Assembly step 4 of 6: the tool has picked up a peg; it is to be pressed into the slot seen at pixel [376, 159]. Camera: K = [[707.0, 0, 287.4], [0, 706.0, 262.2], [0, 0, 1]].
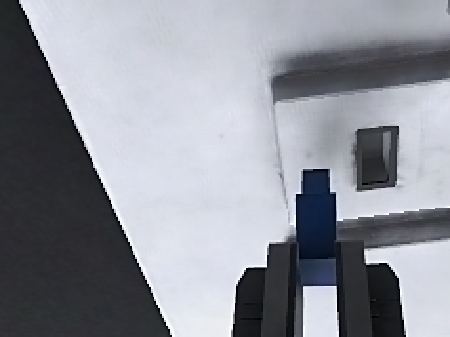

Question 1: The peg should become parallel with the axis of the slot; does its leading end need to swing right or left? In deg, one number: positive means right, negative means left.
-5

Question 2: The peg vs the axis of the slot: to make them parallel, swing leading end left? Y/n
Yes

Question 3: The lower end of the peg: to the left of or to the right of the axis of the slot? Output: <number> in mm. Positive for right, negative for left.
-16.7

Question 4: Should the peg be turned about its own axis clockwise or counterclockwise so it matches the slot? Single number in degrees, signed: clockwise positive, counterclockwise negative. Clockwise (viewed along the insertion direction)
0

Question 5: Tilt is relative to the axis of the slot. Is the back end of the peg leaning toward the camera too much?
Yes

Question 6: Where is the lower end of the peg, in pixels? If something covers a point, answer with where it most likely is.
(317, 196)

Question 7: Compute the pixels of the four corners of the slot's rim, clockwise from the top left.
(361, 135), (391, 131), (389, 181), (361, 185)

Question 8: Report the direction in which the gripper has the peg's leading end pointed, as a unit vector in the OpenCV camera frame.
[0.03, -0.75, 0.66]

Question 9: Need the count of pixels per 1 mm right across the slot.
3.8

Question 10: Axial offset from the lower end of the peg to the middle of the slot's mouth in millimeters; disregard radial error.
10.7 mm

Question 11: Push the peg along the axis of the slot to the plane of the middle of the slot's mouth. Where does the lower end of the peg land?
(313, 165)
